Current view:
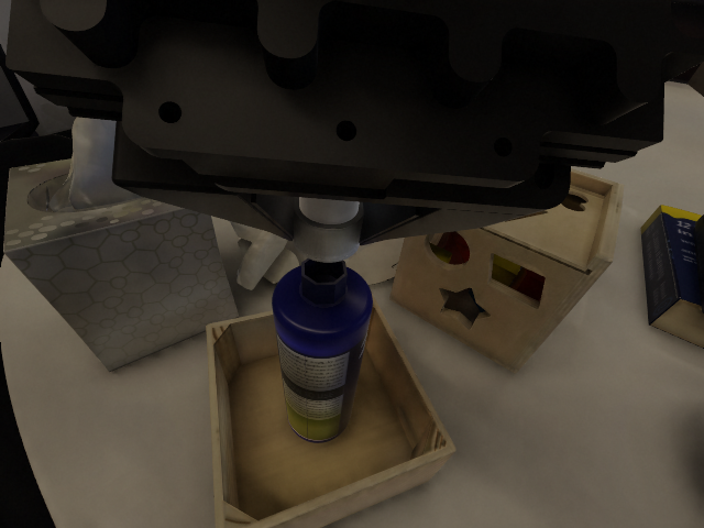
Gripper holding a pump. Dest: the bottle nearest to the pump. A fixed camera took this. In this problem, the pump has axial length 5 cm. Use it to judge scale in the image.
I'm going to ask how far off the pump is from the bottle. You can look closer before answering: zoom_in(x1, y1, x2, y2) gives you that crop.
zoom_in(210, 150, 380, 320)
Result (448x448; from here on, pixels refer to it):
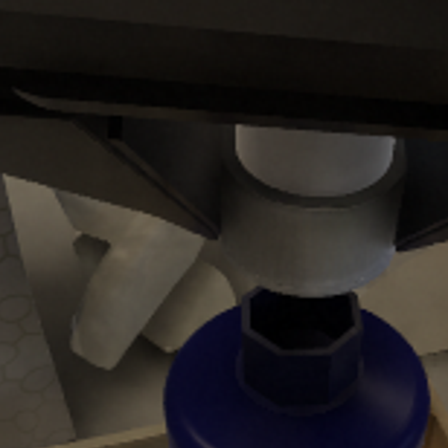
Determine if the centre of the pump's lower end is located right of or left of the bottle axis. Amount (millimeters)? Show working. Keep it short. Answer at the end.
Bottom at (308, 232), bottle at (301, 311)
Gap along the axis ≈ 20.0 mm
Pushed straight on, it lands at (304, 323)
Its miss has a component of 3.5 px right
Scale that way ≈ 5.8 px/mm
Offset = 3.5 / 5.8 = 0.6 mm
Answer: 0.6 mm right
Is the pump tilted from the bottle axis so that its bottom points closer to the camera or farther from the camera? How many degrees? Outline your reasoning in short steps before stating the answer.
Bottom at (308, 232)
10 mm back along its center line: (311, 183)
If it were straight, that would be at (310, 179)
The difference has a component of 3.3 px closer to the camera
At about 3.87 px/mm, that's 3.3 / 3.87 = 0.9 mm
Its top leans asin(0.9 / 10) = 5° that way, so its bottom points farther from the camera
Answer: 5 degrees farther
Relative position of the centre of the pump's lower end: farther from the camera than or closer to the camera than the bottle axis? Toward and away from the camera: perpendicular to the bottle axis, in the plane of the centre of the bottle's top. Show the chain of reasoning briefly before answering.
Bottom at (308, 232), bottle at (301, 311)
Gap along the axis ≈ 20.0 mm
Pushed straight on, it lands at (304, 323)
Its miss has a component of 11.6 px closer to the camera
Scale that way ≈ 3.99 px/mm
Offset = 11.6 / 3.99 = 2.9 mm
Answer: closer
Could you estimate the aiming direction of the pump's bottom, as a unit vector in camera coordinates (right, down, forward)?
[-0.11, 0.67, 0.73]
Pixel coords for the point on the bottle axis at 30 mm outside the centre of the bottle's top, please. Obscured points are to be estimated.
(306, 168)
